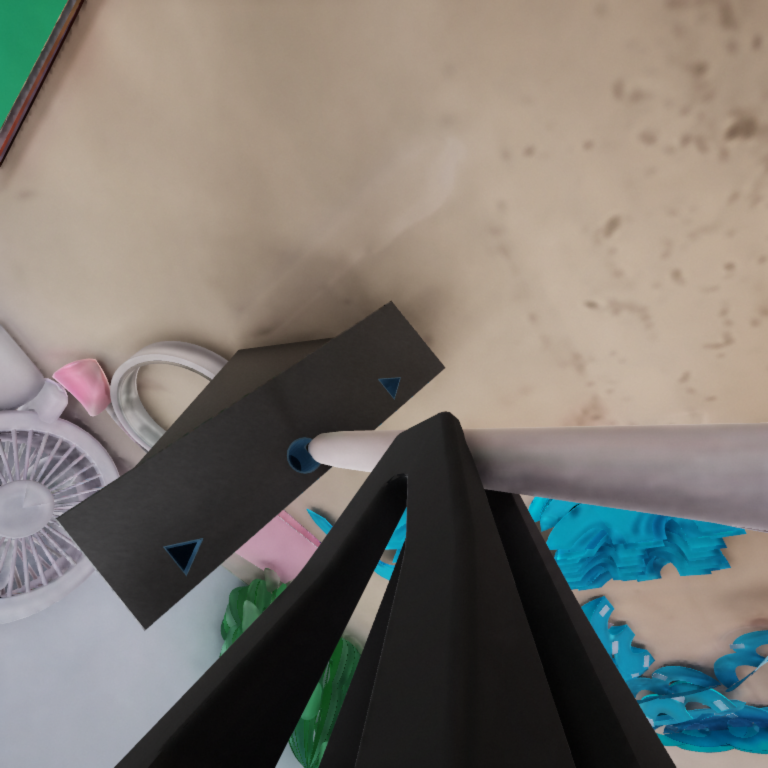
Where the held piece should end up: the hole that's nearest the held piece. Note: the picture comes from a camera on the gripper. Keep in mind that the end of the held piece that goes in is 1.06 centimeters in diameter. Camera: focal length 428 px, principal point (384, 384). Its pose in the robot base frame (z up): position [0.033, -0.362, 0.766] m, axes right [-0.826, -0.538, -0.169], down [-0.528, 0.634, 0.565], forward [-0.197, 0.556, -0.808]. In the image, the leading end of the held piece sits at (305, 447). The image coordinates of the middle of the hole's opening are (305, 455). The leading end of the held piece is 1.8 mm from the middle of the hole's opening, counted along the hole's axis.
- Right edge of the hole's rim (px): (321, 456)
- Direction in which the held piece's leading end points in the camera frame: [-0.52, 0.10, 0.85]
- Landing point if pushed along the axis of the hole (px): (304, 448)
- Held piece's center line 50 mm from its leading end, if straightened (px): (357, 404)
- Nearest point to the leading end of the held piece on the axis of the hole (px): (306, 454)
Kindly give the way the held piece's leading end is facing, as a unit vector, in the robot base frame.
[0.21, 0.82, -0.54]
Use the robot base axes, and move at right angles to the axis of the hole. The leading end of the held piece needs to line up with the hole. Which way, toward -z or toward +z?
+z
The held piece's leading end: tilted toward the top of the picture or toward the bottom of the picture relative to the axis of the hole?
Up
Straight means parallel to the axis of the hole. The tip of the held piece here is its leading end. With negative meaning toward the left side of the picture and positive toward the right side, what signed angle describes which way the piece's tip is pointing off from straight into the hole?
-7°
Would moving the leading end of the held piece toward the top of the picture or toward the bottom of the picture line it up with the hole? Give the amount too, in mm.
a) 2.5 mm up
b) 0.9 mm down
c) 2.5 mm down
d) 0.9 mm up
c
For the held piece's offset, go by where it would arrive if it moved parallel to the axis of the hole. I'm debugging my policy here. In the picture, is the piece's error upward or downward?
Upward
